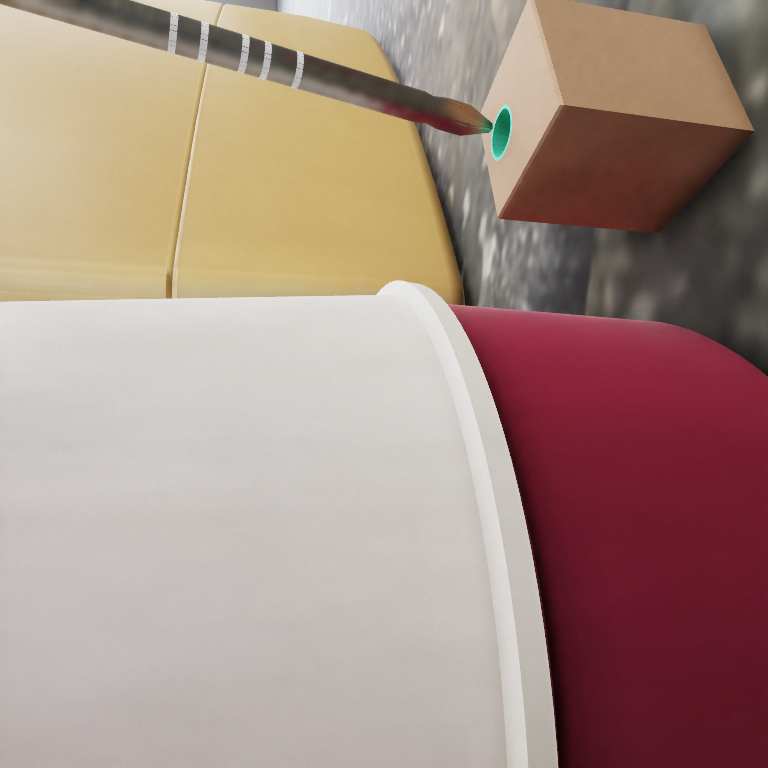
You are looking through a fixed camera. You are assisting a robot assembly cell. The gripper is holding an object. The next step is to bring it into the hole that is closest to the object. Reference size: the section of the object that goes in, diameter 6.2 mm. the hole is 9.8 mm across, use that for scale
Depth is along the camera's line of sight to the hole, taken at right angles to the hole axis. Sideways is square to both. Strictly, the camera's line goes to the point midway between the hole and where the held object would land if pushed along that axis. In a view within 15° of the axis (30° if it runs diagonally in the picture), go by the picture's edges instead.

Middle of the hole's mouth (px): (501, 133)
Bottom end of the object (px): (492, 128)
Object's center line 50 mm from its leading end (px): (267, 61)
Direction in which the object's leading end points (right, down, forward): [0.91, 0.07, 0.41]
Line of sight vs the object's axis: 60°
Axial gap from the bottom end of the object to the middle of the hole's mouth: 1.8 mm
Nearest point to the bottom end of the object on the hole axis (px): (493, 132)
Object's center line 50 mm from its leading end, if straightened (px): (260, 99)
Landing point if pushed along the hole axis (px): (500, 129)
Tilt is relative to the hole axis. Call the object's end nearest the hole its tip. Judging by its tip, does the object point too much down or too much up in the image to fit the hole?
down
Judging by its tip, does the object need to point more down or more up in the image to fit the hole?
up
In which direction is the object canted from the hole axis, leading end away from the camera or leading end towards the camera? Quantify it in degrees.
Away, 10°
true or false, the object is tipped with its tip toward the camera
false
